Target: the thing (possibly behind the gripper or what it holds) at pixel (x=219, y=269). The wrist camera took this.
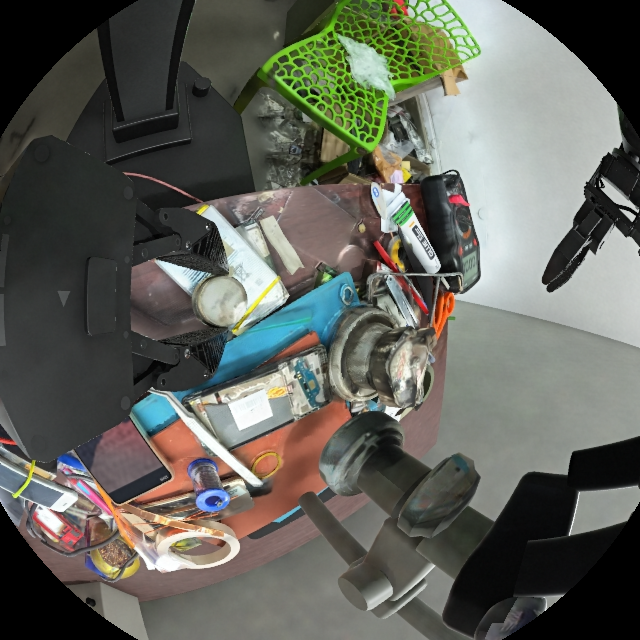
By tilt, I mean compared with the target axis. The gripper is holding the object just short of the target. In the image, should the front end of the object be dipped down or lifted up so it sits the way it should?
up

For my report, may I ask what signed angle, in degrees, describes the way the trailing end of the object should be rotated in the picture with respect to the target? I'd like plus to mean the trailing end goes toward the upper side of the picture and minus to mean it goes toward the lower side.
-8°

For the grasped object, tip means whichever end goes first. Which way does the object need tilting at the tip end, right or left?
Right

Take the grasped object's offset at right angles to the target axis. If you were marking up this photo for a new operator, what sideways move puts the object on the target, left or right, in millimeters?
Right, 6.4 mm

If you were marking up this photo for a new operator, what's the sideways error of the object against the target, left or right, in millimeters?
Left, 6.4 mm

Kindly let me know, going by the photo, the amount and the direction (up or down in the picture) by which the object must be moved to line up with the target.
Up, 24.9 mm
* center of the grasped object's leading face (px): [216, 301]
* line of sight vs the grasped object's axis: 16°
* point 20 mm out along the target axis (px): [224, 270]

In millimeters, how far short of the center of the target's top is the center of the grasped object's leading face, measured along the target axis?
Unclear from nearly end-on: probably 3 to 26 mm. A side view would help.
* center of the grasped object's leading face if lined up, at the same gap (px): [222, 269]
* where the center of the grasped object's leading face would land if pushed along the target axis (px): [214, 299]
